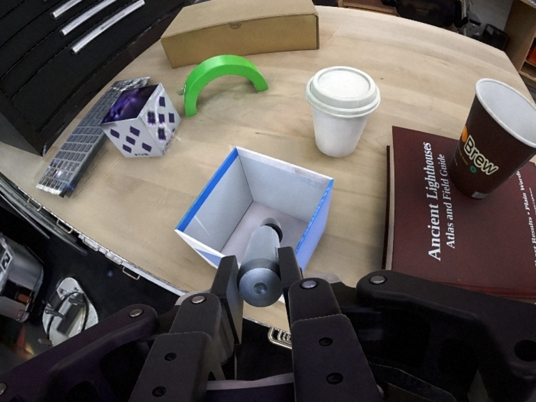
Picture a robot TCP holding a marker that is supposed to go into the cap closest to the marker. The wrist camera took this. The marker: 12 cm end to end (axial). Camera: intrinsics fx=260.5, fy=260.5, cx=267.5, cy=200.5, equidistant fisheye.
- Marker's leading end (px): (265, 234)
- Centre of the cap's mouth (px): (270, 236)
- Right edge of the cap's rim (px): (280, 235)
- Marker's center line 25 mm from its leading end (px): (264, 241)
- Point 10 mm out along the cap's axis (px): (270, 239)
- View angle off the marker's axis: 11 deg

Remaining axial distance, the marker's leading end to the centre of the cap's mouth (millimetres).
Hard to tell when looking along the axis: about 0 to 17 mm. A look from the side would help.
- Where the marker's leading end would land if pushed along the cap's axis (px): (265, 232)
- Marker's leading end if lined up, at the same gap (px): (270, 238)

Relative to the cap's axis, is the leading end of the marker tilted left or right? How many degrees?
0 deg

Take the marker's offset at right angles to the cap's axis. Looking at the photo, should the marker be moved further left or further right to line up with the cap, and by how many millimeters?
Further right, 4 mm

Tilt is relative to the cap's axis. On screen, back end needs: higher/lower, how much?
Lower, 3°

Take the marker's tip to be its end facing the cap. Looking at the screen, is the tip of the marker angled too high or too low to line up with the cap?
Too low

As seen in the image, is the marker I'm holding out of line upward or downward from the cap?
upward

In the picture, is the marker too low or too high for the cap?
It's too high in the picture.
